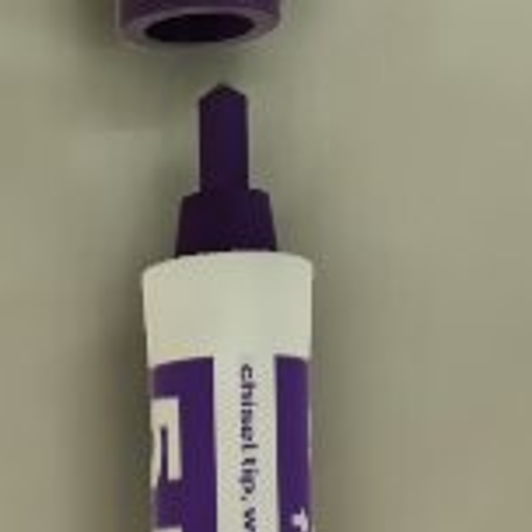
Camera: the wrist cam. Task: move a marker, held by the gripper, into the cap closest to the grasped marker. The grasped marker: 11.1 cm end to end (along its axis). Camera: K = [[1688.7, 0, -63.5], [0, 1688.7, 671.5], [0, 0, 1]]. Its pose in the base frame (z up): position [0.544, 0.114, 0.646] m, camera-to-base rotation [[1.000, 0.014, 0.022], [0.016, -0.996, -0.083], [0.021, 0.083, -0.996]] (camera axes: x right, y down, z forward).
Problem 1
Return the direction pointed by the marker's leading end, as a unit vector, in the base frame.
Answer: [-0.04, 1.00, -0.06]
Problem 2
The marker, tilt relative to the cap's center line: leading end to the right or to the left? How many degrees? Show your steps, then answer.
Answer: Leading end at [221, 80]
30 mm back along its center line: [228, 376]
If it were straight, that would be at [223, 378]
The difference has a component of 5.7 px to the right
At about 9.86 px/mm, that's 5.7 / 9.86 = 0.6 mm
Its back end leans asin(0.6 / 30) = 1° that way, so its leading end points to the left
Answer: Left, 1°
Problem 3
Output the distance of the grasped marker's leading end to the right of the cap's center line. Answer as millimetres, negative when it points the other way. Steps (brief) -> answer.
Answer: Leading end at [221, 80], cap at [199, 28]
Gap along the axis ≈ 5.7 mm
Pushed straight in, it lands at [221, 23]
Its miss has a component of 22.6 px to the right
Scale that way ≈ 9.95 px/mm
Offset = 22.6 / 9.95 = 2.3 mm
Answer: 2.3
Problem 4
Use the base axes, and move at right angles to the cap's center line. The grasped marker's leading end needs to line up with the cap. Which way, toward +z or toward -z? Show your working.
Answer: Move to the right ≈ -2.3 mm, along [0.98, 0.03, 0.18]
Move away from the viewer ≈ 1.5 mm, along [0.18, 0.02, -0.98]
z: -2.3 × 0.18 + 1.5 × -0.98 = -1.9 mm
Answer: -z
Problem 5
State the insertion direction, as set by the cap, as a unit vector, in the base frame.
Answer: [-0.04, 1.00, 0.01]
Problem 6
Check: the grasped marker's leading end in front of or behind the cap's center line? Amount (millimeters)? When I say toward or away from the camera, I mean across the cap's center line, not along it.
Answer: In front, 1.5 mm
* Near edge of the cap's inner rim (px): [198, 13]
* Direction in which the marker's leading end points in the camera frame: [-0.03, -1.00, -0.02]
